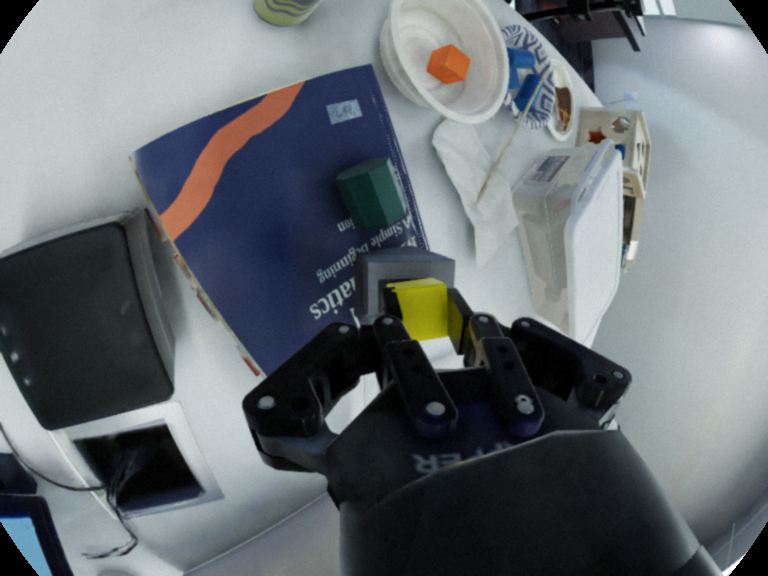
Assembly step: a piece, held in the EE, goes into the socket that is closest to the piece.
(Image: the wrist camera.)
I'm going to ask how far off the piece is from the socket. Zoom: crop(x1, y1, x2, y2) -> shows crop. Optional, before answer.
crop(350, 240, 460, 350)
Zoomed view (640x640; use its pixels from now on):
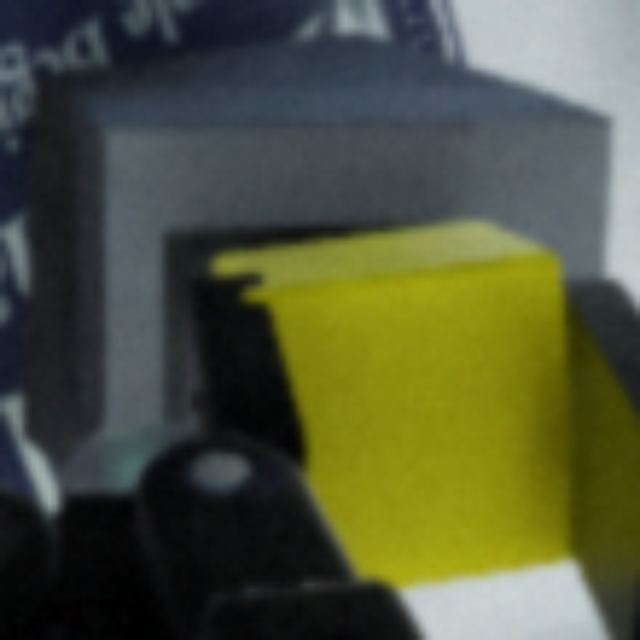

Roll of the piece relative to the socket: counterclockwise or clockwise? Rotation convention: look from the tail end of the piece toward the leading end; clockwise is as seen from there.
counterclockwise

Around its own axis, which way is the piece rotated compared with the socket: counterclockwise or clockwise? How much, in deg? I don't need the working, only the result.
counterclockwise, 7°

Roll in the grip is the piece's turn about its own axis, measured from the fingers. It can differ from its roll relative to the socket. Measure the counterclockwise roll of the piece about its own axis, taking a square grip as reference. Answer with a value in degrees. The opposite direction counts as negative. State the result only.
7

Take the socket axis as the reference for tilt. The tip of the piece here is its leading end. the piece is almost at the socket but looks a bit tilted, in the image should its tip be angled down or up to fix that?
its tip should be angled up.

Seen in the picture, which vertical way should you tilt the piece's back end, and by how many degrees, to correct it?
Down, 6°

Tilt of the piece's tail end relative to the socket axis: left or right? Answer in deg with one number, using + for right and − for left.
-5

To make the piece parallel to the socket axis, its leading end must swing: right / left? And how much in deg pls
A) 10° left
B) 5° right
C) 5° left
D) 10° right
C

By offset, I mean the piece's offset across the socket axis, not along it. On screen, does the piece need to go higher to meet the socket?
No

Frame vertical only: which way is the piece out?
Toward the top
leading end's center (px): x=364, y=372
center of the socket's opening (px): x=293, y=354
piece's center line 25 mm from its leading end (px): x=409, y=421
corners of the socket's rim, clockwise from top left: x=163, y=230, x=423, y=222, x=414, y=470, x=163, y=485
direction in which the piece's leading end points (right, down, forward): [-0.08, -0.13, 0.99]
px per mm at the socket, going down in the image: 8.2
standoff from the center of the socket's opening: 0.0190 m
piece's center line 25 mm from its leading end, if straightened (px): x=431, y=447
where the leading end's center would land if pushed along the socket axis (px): x=323, y=327
